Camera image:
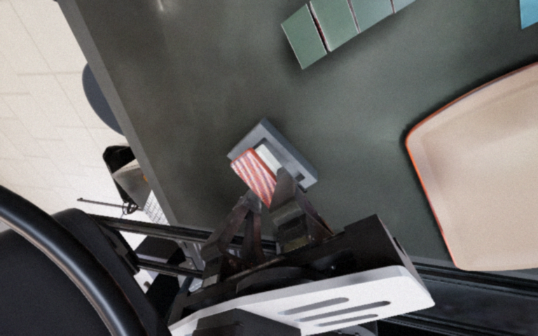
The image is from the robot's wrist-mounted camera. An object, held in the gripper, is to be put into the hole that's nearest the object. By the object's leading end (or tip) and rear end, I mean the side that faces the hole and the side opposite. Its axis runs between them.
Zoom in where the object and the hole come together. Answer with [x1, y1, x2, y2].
[210, 80, 350, 220]
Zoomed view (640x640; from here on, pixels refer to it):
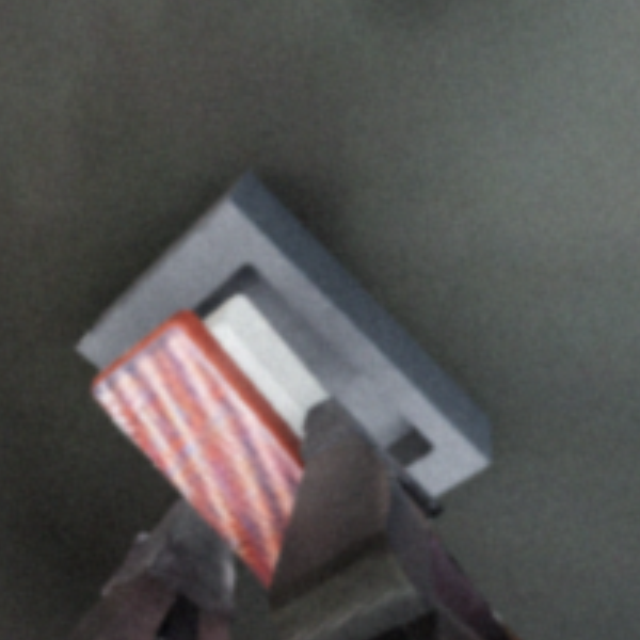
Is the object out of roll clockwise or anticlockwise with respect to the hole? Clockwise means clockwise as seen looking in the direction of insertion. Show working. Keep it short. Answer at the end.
Across its leading end, its midline runs from (186, 332) to (374, 548)
Matched to the hole, that would run from (178, 339) to (382, 543)
So it's rolled about 4° clockwise
Final answer: clockwise
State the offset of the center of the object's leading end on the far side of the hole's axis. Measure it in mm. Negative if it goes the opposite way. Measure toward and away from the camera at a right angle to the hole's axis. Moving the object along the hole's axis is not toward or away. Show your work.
Leading end at (284, 444), hole at (296, 395)
Gap along the axis ≈ 32.9 mm
Pushed straight in, it lands at (307, 372)
Its miss has a component of 25.3 px nearer to the camera
Scale that way ≈ 3.11 px/mm
Offset = 25.3 / 3.11 = 8.1 mm
Final answer: -8.1
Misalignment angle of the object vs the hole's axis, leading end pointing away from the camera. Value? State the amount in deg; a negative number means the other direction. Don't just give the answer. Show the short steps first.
Leading end at (284, 444)
30 mm back along its center line: (261, 513)
If it were straight, that would be at (256, 529)
The difference has a component of 15.8 px nearer to the camera
At about 3.61 px/mm, that's 15.8 / 3.61 = 4.4 mm
Its rear end leans asin(4.4 / 30) = 8° that way, so its leading end points further from the camera
Final answer: +8
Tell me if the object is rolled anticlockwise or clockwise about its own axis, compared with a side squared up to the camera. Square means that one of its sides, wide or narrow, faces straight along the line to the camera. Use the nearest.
clockwise
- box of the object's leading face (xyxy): [134, 288, 432, 579]
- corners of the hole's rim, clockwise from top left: (156, 343), (247, 260), (437, 448), (338, 510)
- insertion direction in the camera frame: [0.20, -0.54, 0.82]
